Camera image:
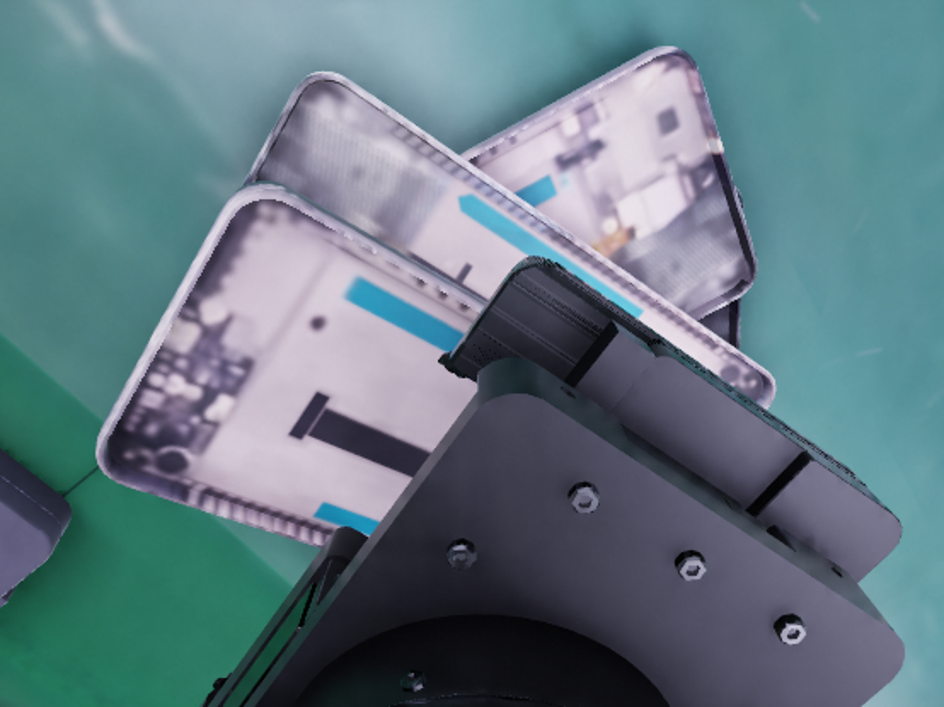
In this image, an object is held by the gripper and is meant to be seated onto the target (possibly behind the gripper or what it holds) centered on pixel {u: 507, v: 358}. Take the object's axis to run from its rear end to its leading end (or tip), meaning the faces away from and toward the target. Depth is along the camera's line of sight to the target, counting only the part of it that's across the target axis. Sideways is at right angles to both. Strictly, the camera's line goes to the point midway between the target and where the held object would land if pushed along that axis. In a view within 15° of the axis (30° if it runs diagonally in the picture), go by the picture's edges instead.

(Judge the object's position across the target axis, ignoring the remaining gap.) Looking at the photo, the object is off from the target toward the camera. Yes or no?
No
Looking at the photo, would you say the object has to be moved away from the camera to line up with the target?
No
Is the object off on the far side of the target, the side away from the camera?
Yes
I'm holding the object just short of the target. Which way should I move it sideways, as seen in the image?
Right.
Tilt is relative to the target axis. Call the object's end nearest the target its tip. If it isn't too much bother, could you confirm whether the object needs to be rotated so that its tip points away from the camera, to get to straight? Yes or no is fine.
Yes
